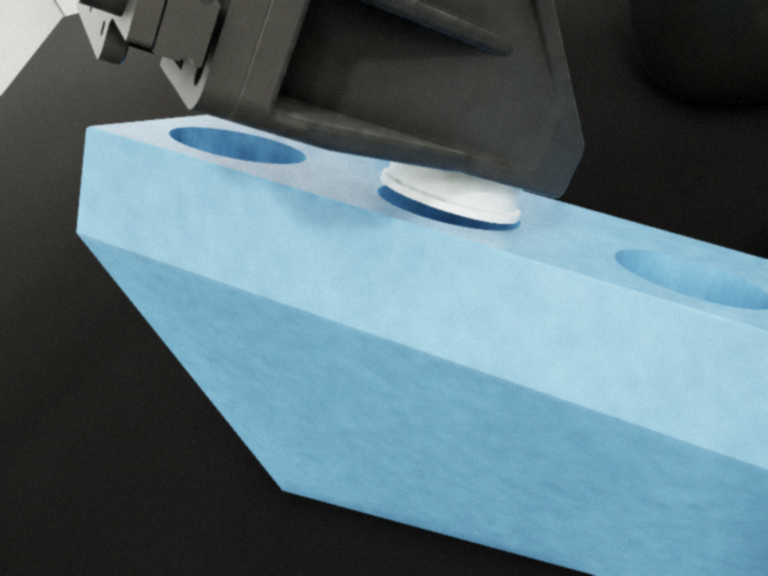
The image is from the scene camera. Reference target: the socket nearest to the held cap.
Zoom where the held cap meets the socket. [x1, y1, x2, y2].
[260, 100, 560, 400]
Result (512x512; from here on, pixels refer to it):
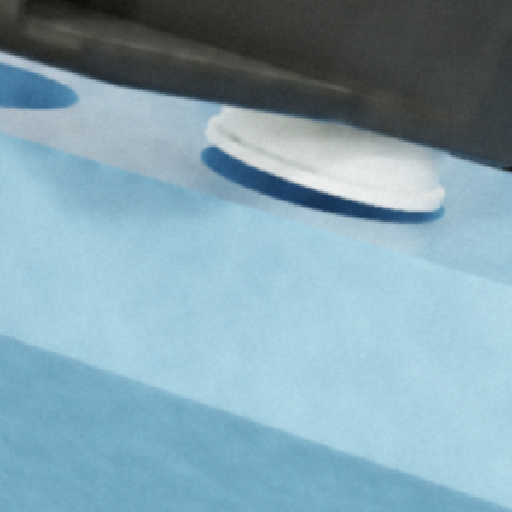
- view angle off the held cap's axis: 80°
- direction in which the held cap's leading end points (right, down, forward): [-0.28, 0.91, 0.30]
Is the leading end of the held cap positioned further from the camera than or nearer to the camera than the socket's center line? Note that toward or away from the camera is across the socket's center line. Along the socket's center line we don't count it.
nearer
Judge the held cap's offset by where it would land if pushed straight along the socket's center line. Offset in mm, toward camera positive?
8.7 mm
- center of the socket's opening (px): [322, 181]
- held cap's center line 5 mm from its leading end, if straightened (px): [332, 130]
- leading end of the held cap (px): [323, 167]
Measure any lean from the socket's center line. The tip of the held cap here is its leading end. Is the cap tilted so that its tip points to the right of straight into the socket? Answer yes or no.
no
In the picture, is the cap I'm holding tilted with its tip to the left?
Yes
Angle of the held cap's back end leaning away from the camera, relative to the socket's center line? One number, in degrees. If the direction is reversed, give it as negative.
2
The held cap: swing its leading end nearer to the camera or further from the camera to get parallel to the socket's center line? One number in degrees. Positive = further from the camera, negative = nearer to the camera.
2
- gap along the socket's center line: 3.7 mm
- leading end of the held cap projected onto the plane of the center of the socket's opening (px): [316, 194]
